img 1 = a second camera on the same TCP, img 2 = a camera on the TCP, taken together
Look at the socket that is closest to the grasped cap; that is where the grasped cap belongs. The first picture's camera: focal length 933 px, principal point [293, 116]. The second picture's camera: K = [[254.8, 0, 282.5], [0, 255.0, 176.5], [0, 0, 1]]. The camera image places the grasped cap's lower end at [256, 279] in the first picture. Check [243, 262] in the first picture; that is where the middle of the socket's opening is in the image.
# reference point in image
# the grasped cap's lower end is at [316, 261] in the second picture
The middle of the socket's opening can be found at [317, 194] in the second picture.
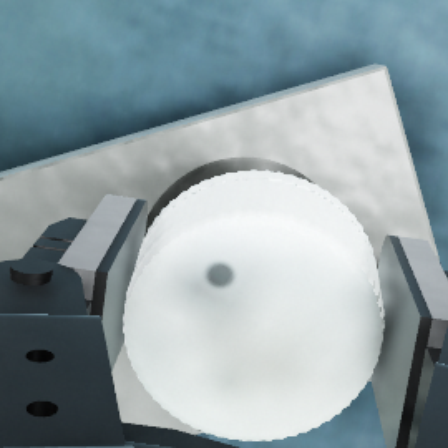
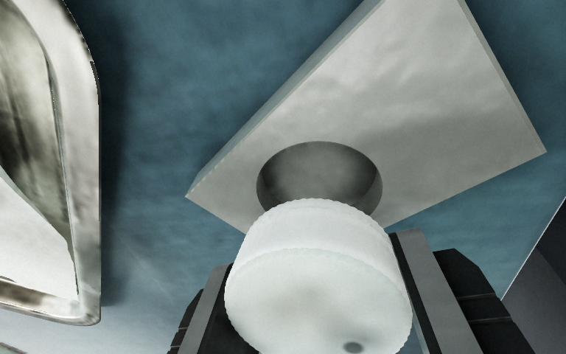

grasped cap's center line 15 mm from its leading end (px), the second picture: [312, 310]
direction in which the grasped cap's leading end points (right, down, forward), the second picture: [0.16, -0.44, 0.88]
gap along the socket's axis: 23 mm
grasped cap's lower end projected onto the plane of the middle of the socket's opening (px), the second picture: [316, 201]
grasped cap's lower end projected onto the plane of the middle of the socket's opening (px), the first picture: [253, 248]
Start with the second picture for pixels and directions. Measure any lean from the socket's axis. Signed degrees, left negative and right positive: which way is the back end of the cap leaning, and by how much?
-2.8°
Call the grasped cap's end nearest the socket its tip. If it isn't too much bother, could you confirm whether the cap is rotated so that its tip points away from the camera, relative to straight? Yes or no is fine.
Yes
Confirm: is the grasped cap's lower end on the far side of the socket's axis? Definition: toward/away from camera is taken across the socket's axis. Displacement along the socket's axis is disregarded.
yes
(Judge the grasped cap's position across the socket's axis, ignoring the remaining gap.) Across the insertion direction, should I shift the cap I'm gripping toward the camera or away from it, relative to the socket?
I should shift it toward the camera.
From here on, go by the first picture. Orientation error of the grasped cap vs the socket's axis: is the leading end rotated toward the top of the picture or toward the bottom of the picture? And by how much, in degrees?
up, 13.6°
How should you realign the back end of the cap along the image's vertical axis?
Tilt it up
